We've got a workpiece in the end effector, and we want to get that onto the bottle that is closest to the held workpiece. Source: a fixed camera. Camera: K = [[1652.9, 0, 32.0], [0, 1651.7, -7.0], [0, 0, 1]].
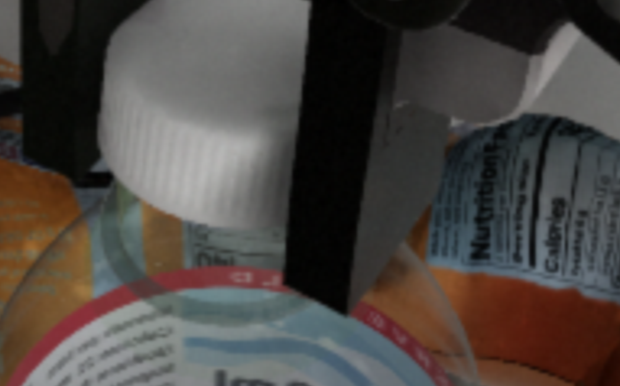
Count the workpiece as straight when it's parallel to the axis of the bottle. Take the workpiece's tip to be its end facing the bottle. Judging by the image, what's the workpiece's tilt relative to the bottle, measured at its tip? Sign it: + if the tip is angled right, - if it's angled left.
-6.6°
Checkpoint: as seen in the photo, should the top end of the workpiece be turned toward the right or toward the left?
left
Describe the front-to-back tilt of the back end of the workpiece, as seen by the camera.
Leaning away from the camera
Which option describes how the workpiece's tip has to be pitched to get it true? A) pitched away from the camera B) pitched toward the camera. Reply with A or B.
A
